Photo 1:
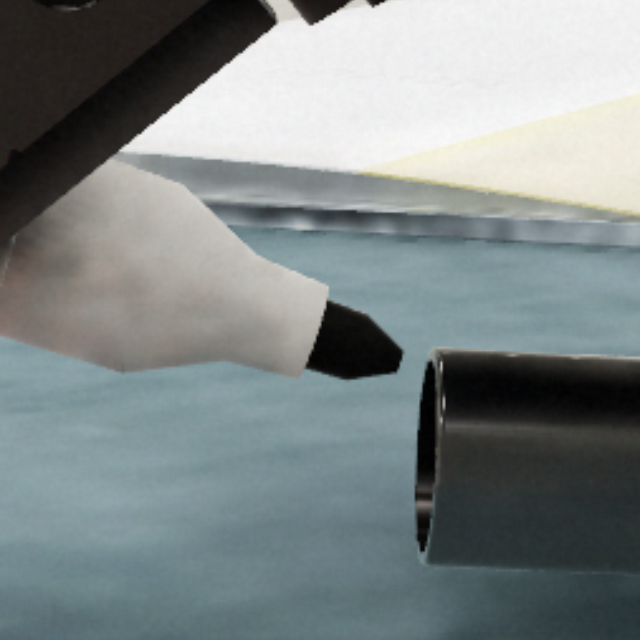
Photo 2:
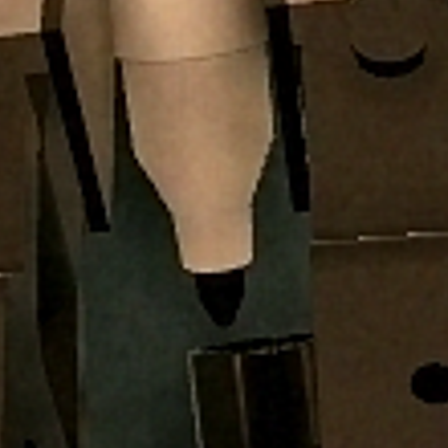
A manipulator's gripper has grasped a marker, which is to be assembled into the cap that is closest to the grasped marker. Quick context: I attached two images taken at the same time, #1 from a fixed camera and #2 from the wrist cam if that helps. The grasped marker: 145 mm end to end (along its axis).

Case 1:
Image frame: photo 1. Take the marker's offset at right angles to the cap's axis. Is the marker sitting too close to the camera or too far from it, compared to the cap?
Too close
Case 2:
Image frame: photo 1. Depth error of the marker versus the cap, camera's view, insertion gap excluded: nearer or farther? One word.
nearer
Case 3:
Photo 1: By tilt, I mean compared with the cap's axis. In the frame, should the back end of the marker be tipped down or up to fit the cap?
down
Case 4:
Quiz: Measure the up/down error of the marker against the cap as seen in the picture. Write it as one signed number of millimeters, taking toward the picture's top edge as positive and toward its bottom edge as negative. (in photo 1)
+6.2 mm
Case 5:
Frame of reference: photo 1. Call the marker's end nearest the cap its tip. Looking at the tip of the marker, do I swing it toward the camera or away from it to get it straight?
Toward
